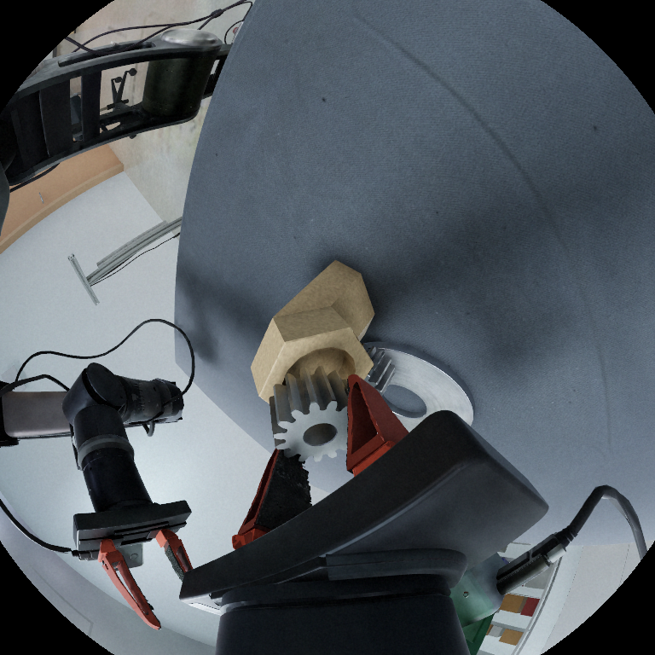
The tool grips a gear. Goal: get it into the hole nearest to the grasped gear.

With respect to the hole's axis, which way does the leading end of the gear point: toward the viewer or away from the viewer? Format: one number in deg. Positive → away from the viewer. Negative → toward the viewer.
7
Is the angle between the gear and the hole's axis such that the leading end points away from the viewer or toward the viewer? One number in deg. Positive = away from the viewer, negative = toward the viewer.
7
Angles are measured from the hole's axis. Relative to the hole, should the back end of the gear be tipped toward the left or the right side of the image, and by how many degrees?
Toward the right side, 8 degrees
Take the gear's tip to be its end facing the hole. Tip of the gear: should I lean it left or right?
Left.
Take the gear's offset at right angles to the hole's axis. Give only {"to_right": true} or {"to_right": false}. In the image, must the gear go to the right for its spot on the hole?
{"to_right": true}
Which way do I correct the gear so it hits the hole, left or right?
right
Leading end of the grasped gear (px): [310, 399]
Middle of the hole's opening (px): [320, 380]
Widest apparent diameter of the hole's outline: 78 px
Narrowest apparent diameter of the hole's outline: 54 px
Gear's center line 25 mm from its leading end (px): [320, 434]
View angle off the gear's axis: 43 degrees
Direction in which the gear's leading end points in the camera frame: [-0.23, -0.44, 0.87]
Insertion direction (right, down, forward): [-0.39, -0.48, 0.79]
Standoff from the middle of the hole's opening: 9 mm
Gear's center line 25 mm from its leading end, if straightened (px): [328, 435]
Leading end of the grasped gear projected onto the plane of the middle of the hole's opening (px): [304, 387]
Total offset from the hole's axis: 10 mm
